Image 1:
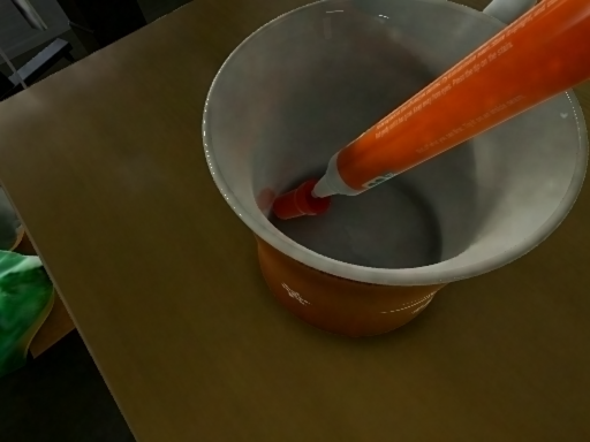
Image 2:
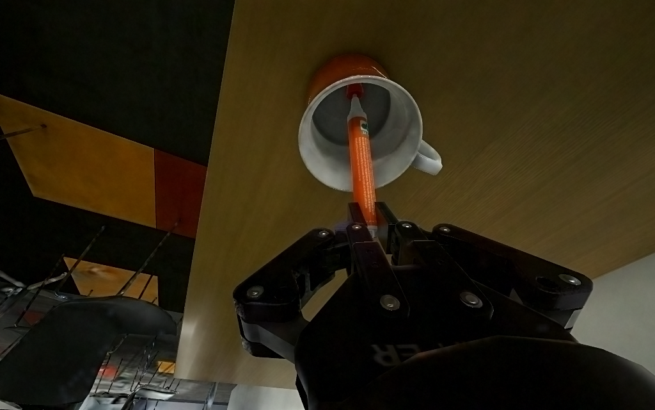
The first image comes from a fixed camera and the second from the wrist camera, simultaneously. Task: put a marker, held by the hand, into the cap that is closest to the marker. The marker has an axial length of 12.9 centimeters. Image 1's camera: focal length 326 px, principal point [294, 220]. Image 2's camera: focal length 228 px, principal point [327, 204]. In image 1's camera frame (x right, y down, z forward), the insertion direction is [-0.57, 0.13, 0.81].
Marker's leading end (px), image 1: [314, 194]
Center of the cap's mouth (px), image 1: [317, 196]
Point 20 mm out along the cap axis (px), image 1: [349, 186]
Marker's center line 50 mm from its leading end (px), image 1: [397, 143]
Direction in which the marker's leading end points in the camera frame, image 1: [-0.43, 0.23, 0.87]
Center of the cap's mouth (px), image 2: [355, 95]
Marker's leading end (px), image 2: [354, 94]
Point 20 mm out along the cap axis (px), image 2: [356, 115]
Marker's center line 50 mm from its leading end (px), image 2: [359, 142]
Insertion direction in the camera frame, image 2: [-0.04, -0.99, 0.15]
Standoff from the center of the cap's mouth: 1.0 mm
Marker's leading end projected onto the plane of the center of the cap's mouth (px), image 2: [354, 93]
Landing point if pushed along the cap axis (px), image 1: [312, 194]

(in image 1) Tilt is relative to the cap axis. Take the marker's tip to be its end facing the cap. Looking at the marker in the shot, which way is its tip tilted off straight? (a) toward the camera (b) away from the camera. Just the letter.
b

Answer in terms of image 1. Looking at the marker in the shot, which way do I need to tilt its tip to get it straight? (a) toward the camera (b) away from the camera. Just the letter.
a

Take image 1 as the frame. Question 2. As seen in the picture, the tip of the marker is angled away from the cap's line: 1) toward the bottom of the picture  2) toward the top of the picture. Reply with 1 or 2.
1

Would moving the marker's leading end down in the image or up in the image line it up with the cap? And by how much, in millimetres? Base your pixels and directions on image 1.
Down, 1.3 mm

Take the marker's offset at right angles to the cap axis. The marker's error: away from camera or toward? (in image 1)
Toward the camera.

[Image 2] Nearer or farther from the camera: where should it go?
farther

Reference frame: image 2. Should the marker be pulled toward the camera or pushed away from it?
pushed
